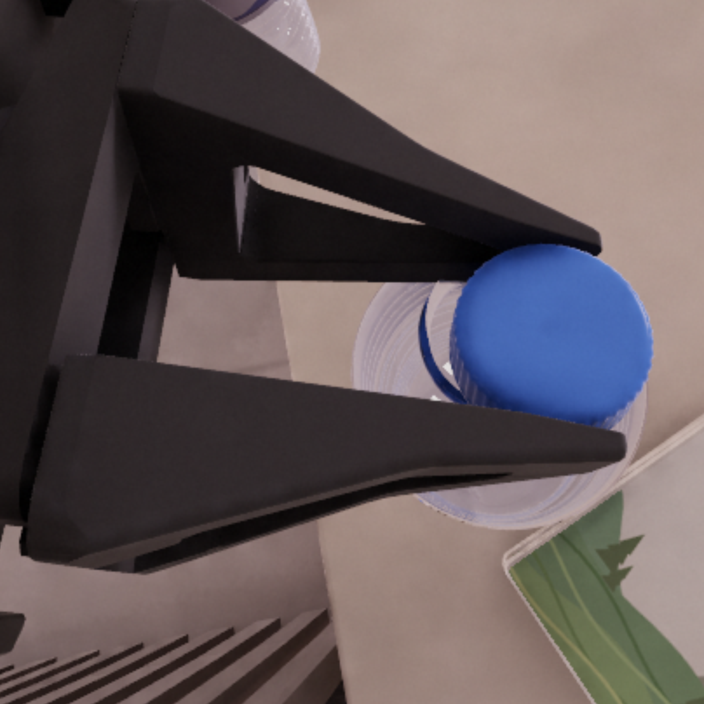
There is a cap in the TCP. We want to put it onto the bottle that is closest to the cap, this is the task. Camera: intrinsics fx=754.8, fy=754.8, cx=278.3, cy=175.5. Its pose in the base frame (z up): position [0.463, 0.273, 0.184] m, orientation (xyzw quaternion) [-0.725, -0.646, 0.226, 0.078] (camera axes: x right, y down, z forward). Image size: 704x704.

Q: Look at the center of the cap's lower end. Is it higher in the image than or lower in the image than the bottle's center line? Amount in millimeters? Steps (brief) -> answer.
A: Leading end at (541, 353), bottle at (499, 320)
Gap along the axis ≈ 5.8 mm
Pushed straight on, it lands at (538, 359)
Its miss has a component of 40.9 px toward the bottom of the picture
Scale that way ≈ 5.83 px/mm
Offset = 40.9 / 5.83 = 7.0 mm
=> lower, 7.0 mm
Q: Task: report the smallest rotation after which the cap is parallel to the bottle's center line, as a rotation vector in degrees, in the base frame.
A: [3, 5, 0]
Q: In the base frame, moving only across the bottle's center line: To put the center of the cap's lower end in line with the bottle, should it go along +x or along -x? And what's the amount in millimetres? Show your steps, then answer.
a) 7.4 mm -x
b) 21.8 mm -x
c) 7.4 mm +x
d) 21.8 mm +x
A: Move right ≈ -5.6 mm, along [0.07, 1.00, 0.00]
Move toward the bottom of the picture ≈ -7.0 mm, along [1.00, -0.07, 0.00]
x: -5.6 × 0.07 + -7.0 × 1.0 = -7.4 mm
=> a
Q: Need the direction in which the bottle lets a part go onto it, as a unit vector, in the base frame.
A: [0.00, 0.00, -1.00]
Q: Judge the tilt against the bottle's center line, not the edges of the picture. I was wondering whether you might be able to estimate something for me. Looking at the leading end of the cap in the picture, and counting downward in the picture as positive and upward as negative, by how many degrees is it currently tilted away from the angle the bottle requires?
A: +5°
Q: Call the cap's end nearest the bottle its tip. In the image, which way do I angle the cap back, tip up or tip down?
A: Tip up
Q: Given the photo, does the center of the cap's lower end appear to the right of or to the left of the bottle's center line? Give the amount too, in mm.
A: right, 5.6 mm
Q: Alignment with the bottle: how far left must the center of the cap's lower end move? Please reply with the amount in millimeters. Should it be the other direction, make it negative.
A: 5.6
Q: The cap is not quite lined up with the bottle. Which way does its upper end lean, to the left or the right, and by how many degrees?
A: To the right, 3°
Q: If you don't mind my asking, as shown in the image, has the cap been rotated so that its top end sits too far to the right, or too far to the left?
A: Its top end sits 3° too far to the right.
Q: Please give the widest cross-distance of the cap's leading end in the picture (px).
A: 197 px
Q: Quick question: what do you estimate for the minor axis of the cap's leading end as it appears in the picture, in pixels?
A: 172 px
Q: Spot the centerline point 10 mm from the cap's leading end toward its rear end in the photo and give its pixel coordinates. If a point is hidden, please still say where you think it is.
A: (549, 334)
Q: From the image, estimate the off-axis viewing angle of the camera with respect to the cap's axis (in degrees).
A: 18°
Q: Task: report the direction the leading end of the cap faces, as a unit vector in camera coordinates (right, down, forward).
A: [0.18, 0.49, 0.86]
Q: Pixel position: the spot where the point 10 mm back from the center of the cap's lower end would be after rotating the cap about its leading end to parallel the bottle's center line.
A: (547, 340)
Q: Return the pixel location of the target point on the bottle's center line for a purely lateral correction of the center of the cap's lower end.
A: (501, 312)
